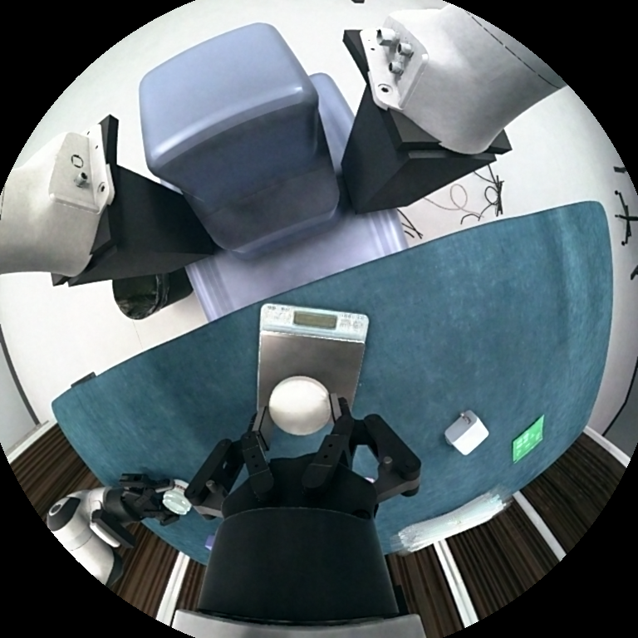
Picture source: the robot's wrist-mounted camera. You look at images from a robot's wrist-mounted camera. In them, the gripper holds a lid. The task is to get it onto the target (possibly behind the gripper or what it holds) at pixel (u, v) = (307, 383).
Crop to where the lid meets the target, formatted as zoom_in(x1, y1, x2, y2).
zoom_in(190, 270, 420, 500)
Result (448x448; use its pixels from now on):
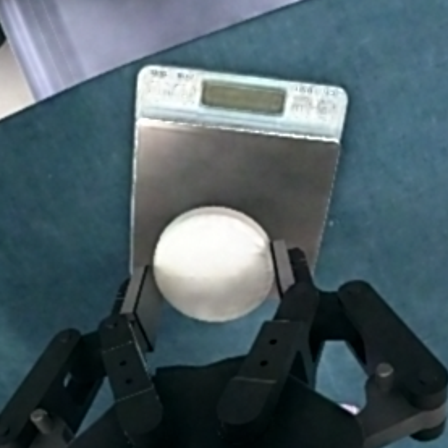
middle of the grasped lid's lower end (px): [214, 261]
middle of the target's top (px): [229, 220]
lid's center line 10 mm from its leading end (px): [213, 271]
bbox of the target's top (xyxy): [130, 116, 342, 302]
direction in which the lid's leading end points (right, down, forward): [-0.01, -0.08, 1.00]
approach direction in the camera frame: [-0.03, -0.23, 0.97]
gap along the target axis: 29 mm
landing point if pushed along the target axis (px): [216, 231]
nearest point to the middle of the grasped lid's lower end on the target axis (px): [228, 250]
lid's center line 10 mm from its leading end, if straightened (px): [214, 273]

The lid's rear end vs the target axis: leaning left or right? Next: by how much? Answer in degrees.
2 degrees left

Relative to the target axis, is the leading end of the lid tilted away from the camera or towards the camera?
away

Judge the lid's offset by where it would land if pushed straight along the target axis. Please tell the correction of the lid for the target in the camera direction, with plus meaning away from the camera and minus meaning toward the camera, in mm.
-7 mm
